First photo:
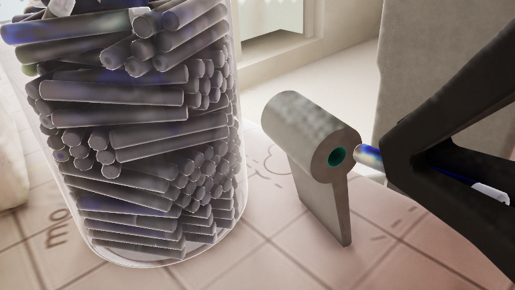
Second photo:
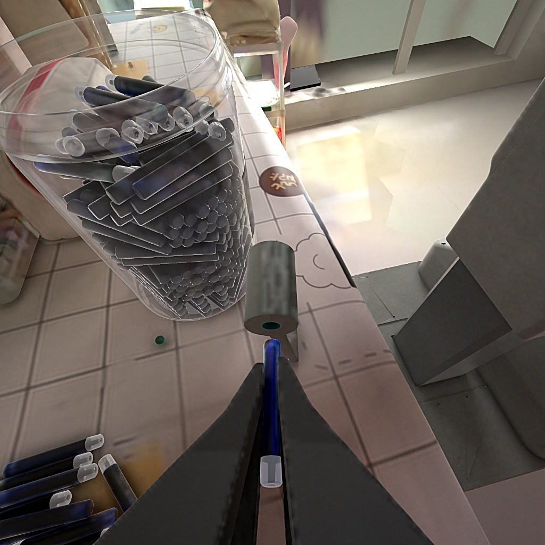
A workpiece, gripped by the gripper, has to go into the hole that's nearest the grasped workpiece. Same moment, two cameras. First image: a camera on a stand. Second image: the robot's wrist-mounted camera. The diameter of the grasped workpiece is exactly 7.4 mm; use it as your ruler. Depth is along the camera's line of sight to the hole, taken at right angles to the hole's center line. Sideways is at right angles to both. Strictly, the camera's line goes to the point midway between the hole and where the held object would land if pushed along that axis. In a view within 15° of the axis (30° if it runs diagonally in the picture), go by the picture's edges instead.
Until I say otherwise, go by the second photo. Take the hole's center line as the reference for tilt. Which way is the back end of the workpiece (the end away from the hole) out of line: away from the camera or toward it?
Toward it
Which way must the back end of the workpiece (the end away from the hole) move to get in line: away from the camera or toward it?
Away from the camera
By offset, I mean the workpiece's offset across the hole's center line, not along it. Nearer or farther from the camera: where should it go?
farther
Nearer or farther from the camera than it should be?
nearer
